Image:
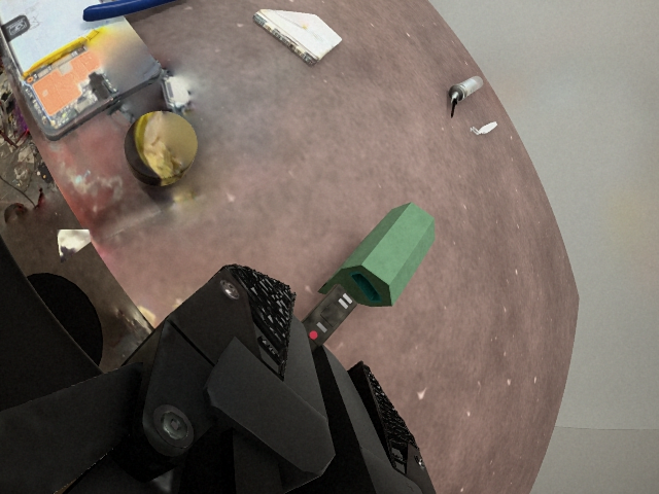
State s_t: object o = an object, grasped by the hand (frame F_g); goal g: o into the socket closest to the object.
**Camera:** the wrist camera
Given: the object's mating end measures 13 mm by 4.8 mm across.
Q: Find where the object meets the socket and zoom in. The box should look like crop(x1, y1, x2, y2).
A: crop(280, 220, 400, 340)
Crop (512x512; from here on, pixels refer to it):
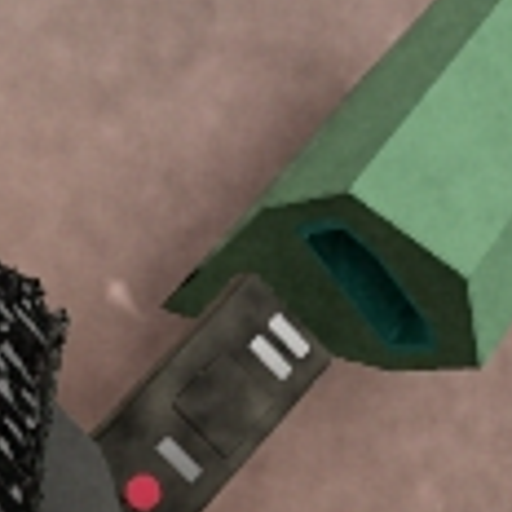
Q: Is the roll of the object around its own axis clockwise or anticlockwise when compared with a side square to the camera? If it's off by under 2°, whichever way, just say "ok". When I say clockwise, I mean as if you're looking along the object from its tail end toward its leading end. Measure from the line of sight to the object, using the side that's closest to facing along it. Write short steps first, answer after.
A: Across its leading end, its midline runs from (245, 269) to (329, 359)
Square to the camera, that would run from (240, 273) to (335, 356)
So it's rolled about 16° clockwise
Final answer: clockwise
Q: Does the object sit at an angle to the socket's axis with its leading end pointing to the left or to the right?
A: right
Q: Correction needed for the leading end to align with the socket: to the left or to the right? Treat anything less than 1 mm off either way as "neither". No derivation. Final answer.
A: right
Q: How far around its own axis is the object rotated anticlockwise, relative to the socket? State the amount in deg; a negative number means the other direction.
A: 9
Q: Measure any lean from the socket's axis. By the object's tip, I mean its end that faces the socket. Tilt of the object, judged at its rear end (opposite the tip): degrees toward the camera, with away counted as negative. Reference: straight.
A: -7°
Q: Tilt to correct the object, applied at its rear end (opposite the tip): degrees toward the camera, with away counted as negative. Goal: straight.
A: 7°
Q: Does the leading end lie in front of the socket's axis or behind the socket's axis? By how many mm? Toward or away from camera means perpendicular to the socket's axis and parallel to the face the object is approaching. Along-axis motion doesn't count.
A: in front, 1.9 mm
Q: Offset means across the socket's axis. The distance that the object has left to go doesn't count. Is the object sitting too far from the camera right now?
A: No
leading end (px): (287, 315)
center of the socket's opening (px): (371, 288)
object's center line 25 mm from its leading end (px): (125, 494)
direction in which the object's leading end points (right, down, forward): [0.64, -0.65, 0.41]
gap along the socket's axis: 9.7 mm
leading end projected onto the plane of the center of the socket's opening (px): (338, 251)
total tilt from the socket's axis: 8°
